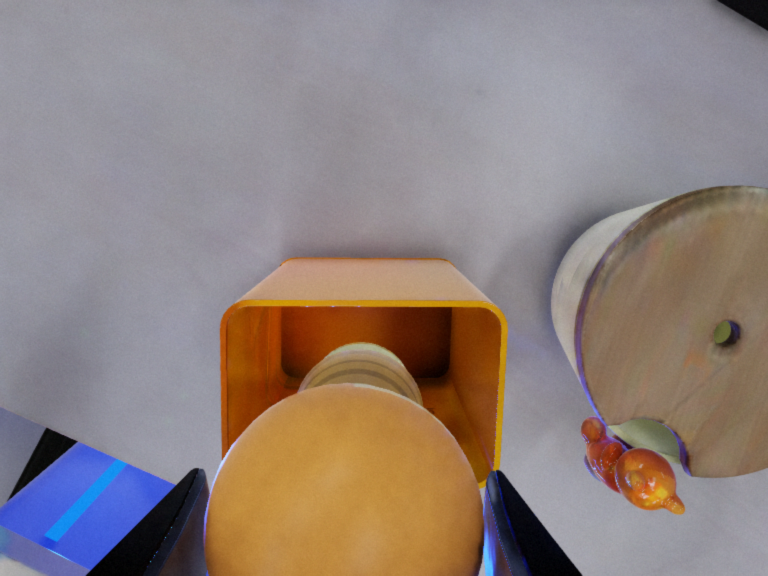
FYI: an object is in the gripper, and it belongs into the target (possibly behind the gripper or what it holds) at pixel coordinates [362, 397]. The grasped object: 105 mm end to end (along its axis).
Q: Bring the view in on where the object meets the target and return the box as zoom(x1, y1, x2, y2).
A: zoom(160, 106, 630, 576)
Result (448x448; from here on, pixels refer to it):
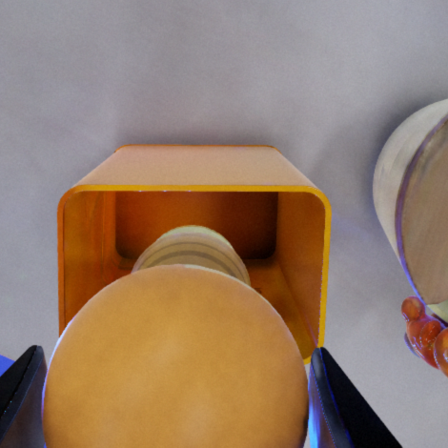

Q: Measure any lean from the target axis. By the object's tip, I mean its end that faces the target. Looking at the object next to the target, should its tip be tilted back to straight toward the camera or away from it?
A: Its tip should be tilted back toward the camera.

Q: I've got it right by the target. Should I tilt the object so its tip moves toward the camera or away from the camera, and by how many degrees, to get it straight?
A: Tip toward the camera, 4°

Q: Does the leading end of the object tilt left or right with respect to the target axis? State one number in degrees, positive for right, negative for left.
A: +1

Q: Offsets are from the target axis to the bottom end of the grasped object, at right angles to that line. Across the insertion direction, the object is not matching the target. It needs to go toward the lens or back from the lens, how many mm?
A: Back from the lens, 2.5 mm.
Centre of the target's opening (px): (193,277)
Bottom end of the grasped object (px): (191,272)
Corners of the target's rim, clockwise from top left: (59,189), (326,191), (319,361), (65,361)
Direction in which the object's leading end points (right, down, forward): [-0.01, -0.09, 1.00]
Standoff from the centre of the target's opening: 2.3 mm
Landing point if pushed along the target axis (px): (192,270)
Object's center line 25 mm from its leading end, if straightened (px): (190,302)
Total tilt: 4 degrees
